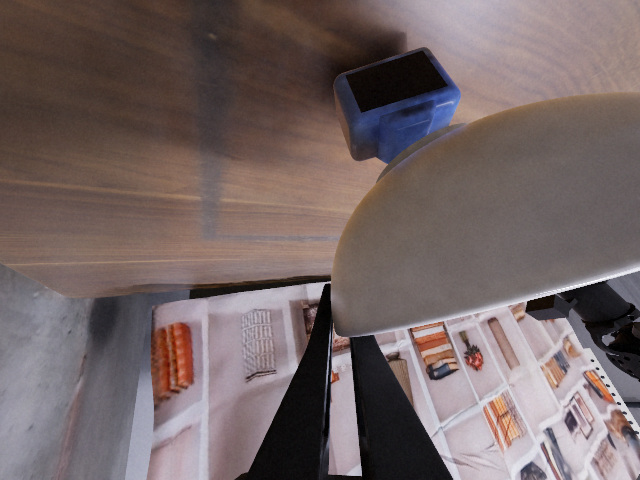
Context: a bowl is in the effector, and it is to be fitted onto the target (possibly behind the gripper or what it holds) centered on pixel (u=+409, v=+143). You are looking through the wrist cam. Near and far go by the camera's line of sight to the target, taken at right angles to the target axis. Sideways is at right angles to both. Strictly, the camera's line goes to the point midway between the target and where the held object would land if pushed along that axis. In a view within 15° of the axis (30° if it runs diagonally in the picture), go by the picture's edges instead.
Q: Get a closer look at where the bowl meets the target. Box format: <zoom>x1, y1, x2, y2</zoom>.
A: <zoom>220, 10, 530, 320</zoom>
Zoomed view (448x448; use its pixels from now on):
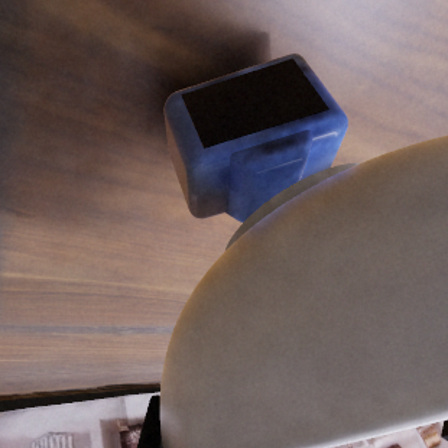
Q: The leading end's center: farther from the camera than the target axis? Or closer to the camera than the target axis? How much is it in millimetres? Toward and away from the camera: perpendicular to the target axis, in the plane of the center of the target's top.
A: closer, 5.0 mm
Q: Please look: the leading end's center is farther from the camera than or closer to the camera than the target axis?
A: closer
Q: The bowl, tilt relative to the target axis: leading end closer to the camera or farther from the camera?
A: closer
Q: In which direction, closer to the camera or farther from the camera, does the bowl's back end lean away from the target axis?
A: farther
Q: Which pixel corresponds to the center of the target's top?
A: (273, 193)
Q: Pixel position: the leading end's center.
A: (294, 228)
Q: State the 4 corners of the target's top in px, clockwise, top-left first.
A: (251, 171), (310, 153), (291, 211), (243, 225)
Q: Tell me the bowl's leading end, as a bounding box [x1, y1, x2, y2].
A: [223, 162, 377, 271]
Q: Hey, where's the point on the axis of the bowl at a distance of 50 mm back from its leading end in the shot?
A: (367, 351)
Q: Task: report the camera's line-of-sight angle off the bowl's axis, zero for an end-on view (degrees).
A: 65°
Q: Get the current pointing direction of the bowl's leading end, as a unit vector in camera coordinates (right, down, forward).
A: [-0.30, -0.89, 0.33]
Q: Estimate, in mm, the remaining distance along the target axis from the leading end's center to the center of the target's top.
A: 22.9 mm
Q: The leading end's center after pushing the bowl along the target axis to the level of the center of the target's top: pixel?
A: (271, 185)
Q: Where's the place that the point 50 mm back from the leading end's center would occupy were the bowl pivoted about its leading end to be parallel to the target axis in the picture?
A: (361, 350)
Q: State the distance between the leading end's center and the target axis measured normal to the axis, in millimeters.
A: 5.1 mm
